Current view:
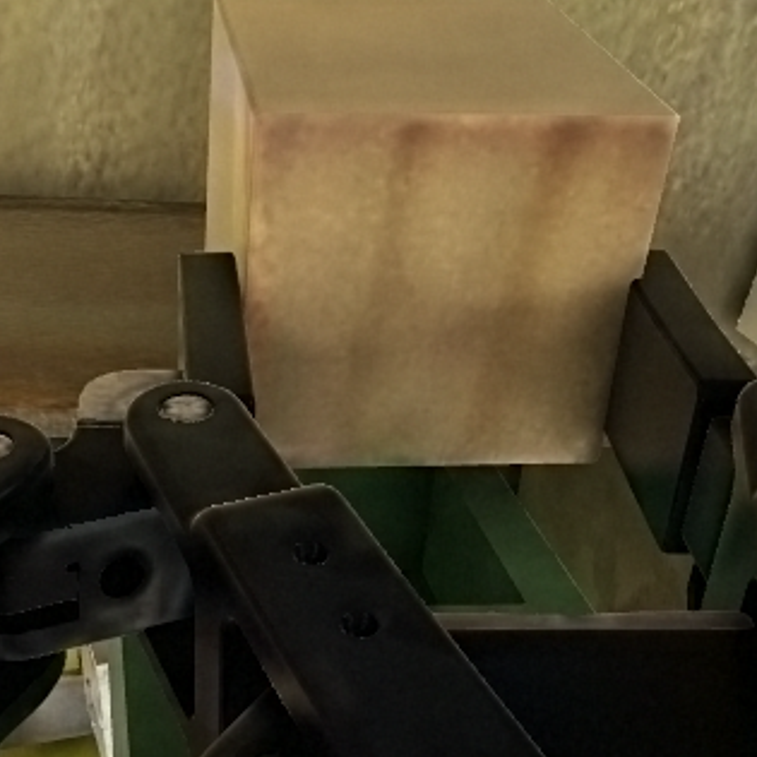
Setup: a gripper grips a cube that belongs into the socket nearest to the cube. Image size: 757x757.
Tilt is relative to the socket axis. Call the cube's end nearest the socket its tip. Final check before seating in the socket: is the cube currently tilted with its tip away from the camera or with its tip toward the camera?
It is tilted with its tip 8.5° away from the camera.

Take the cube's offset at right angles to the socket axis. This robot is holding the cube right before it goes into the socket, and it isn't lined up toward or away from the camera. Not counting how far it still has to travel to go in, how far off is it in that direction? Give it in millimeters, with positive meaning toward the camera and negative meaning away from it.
+10.8 mm

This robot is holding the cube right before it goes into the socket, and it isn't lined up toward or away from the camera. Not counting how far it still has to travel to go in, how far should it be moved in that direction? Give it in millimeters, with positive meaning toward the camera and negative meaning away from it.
-10.8 mm

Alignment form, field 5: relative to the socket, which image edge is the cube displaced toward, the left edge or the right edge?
Right edge

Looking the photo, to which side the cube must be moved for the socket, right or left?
Left
